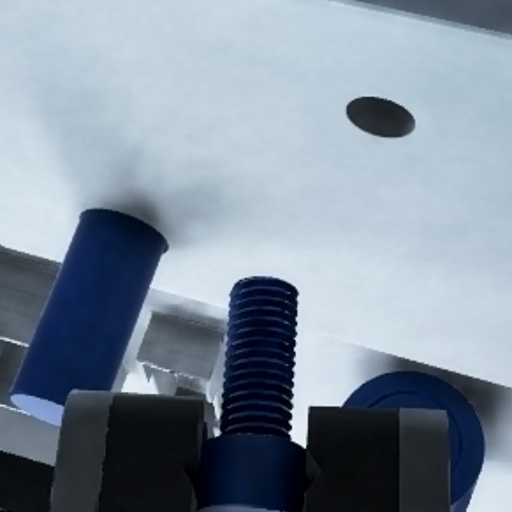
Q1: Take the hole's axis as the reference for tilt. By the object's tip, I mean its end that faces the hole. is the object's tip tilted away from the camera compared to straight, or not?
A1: yes

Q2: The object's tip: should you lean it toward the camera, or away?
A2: toward

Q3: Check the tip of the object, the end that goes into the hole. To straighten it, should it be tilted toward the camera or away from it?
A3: Toward the camera

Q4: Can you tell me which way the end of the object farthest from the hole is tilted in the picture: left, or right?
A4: Right

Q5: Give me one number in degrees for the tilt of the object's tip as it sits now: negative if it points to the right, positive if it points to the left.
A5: +13°

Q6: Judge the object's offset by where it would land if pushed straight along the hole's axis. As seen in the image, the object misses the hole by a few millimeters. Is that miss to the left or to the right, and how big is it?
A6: To the left, 7 mm

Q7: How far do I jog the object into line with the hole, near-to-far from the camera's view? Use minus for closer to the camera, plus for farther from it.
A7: +4 mm
